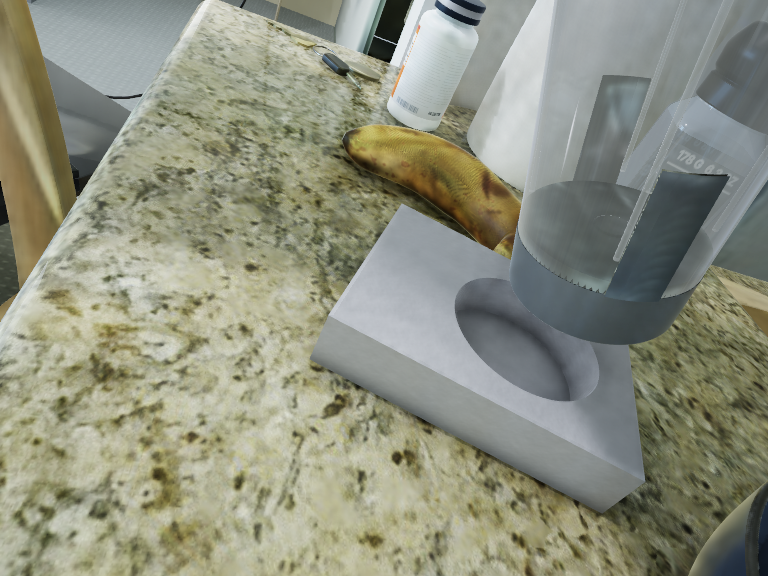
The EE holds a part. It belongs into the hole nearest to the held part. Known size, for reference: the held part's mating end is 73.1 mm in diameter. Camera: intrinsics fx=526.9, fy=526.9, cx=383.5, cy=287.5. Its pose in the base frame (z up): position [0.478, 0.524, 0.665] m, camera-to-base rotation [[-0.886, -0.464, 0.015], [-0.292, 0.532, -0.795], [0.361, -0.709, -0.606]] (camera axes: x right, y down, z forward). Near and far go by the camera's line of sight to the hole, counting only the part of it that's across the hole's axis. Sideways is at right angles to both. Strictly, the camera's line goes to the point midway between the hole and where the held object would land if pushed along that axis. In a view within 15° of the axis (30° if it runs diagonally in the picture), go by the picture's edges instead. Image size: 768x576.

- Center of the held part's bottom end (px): x=589, y=287
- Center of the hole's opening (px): x=527, y=333
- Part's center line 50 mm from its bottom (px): x=628, y=187
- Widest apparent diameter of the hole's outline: 167 px
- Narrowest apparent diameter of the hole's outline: 90 px
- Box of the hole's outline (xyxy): [454, 277, 599, 401]
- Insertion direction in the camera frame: [-0.36, 0.71, 0.61]
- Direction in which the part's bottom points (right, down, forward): [-0.04, 0.75, 0.66]
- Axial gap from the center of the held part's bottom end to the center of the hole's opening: 0.0350 m
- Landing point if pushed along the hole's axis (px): x=546, y=339
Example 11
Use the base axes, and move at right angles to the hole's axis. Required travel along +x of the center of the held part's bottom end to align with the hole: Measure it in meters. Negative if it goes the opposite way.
0.0097
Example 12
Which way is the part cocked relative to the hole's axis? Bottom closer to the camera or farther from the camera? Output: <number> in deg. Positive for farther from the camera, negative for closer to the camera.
12
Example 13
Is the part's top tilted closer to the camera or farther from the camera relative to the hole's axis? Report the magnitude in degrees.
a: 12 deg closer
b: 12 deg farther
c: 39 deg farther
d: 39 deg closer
a
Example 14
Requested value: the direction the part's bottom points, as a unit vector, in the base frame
[-0.31, -0.11, -0.95]
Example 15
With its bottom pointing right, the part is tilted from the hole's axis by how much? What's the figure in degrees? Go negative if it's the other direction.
15
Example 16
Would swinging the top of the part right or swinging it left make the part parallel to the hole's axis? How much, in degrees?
Right, 15 deg
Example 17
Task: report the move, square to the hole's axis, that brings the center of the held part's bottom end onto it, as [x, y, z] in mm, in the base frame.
[9.7, 3.1, 0.0]
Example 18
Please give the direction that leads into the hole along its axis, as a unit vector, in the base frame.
[0.00, 0.00, -1.00]
